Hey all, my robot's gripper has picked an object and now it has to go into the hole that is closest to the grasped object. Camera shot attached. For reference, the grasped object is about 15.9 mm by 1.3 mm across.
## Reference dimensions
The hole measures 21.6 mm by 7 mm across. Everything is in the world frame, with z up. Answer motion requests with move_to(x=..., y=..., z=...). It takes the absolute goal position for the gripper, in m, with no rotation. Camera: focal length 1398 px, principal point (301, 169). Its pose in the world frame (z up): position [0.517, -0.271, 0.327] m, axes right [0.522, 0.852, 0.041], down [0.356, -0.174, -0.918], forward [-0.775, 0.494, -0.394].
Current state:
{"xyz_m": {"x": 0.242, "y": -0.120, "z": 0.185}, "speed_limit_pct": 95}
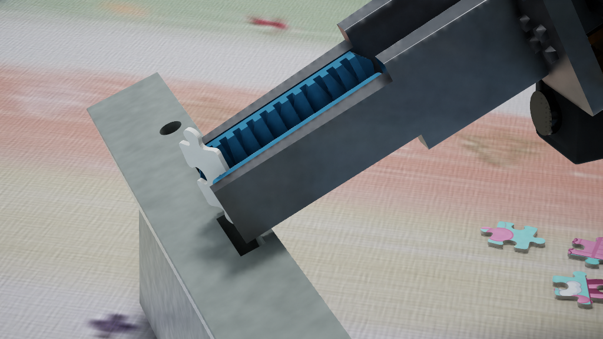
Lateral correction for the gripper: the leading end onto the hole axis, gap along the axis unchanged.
move_to(x=0.242, y=-0.120, z=0.185)
